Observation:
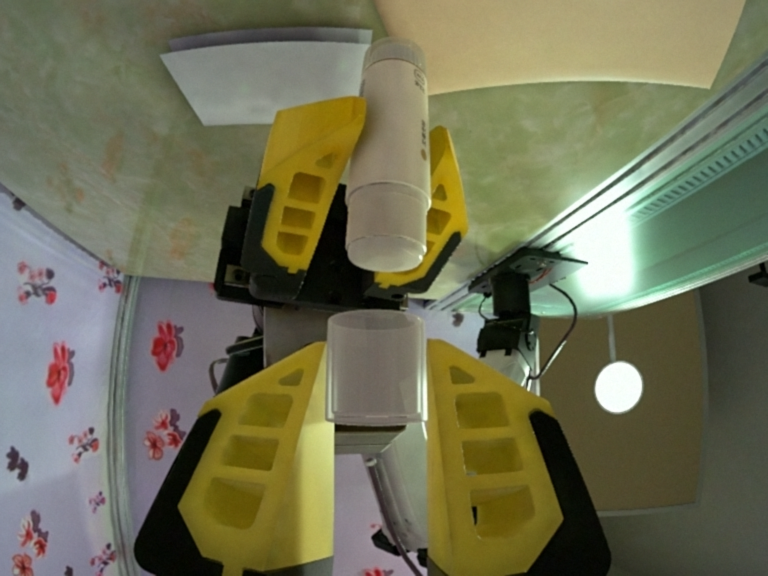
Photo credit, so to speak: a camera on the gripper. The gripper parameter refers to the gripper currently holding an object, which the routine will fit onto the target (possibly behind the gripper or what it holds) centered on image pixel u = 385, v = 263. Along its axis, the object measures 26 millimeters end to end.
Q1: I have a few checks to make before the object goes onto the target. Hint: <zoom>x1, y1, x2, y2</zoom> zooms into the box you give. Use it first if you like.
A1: <zoom>240, 210, 510, 480</zoom>
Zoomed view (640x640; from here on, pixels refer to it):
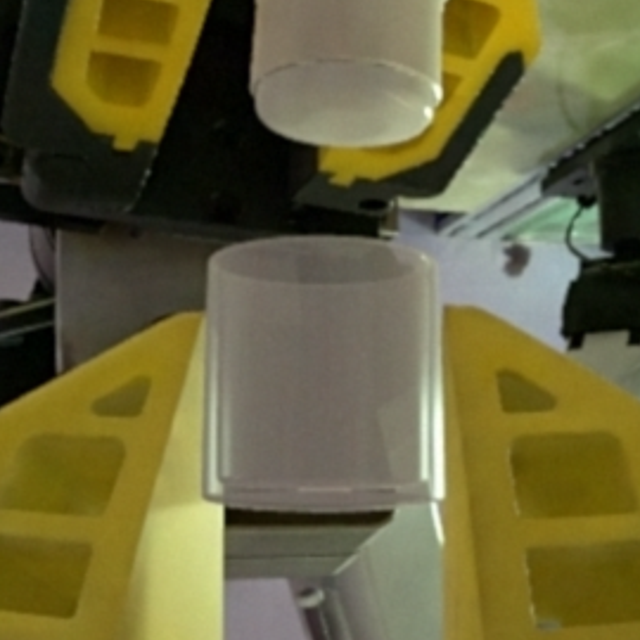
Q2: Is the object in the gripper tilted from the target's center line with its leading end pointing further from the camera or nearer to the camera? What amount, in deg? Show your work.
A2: If it were straight, the object would be seen about 80° from end-on
It's seen about 77° from end-on
Its rear end leans 80 - 77 = 3° nearer to the camera, so its leading end points further from the camera
Answer: 3° further
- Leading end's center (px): [323, 263]
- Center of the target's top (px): [345, 126]
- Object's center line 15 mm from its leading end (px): [322, 398]
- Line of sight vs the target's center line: 70°
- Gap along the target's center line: 16.2 mm
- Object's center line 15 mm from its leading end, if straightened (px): [318, 398]
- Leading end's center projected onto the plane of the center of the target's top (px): [327, 126]
